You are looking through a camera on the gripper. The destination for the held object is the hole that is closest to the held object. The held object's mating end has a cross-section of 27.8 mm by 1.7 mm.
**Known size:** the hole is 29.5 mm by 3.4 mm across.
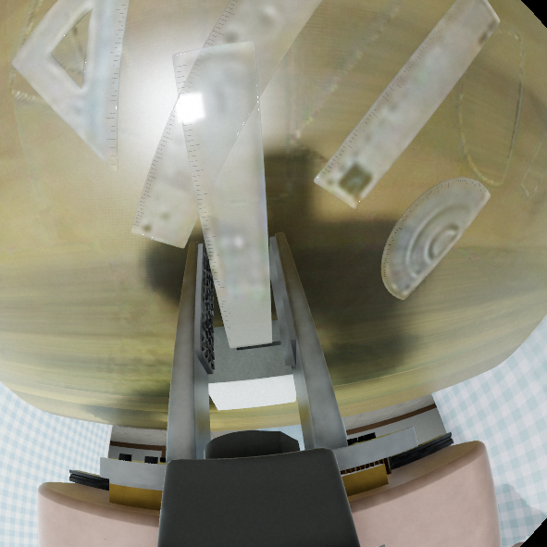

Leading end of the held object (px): (250, 345)
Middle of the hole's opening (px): (258, 345)
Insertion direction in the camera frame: [0.09, 0.76, 0.65]
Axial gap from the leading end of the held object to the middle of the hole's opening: 1 mm
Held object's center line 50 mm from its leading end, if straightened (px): (242, 291)
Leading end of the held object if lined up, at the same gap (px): (258, 344)
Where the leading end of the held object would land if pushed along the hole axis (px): (251, 346)
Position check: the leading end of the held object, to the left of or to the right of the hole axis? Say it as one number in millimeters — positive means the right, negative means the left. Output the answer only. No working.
-5
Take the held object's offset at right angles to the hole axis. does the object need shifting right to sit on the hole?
yes
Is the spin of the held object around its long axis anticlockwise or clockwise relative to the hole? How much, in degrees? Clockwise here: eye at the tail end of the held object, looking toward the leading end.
0°
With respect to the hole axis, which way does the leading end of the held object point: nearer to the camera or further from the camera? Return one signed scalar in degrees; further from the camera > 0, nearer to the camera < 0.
0
